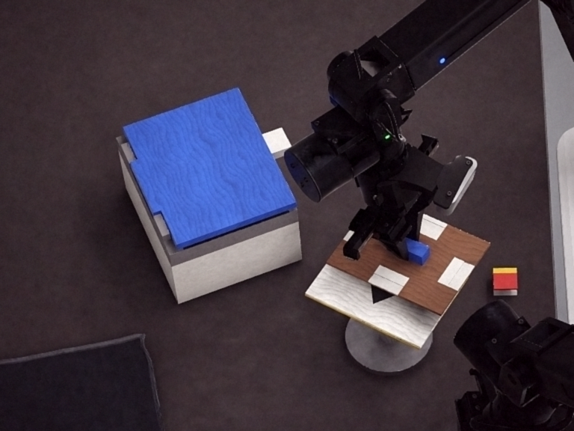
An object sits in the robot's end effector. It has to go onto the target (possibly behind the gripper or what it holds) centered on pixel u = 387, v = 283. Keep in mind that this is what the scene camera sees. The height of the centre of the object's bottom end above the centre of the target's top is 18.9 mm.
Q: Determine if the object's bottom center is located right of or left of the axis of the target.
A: right
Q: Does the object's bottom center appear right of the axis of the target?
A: yes
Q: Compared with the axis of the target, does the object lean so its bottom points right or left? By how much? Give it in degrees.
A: 1° right
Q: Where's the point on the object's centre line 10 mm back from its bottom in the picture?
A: x=408, y=249
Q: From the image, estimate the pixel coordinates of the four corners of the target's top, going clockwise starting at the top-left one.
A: x=355, y=222, x=469, y=274, x=420, y=347, x=304, y=293
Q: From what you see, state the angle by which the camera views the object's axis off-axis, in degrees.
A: 37
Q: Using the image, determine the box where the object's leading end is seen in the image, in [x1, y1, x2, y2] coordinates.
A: [326, 195, 490, 316]
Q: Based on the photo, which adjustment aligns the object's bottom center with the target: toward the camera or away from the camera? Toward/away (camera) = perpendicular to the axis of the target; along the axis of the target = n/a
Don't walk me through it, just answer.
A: toward
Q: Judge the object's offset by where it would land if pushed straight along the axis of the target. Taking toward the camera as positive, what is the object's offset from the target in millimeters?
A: -23.2 mm
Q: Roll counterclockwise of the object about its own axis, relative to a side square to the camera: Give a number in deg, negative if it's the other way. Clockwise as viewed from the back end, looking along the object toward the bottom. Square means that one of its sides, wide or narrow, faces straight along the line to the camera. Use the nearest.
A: -34
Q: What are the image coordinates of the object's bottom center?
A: x=408, y=254
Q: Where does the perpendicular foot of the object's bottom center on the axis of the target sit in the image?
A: x=386, y=273
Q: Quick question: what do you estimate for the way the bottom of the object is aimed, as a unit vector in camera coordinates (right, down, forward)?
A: [0.09, 0.61, 0.79]
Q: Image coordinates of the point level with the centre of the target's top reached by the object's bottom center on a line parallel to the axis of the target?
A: x=408, y=265
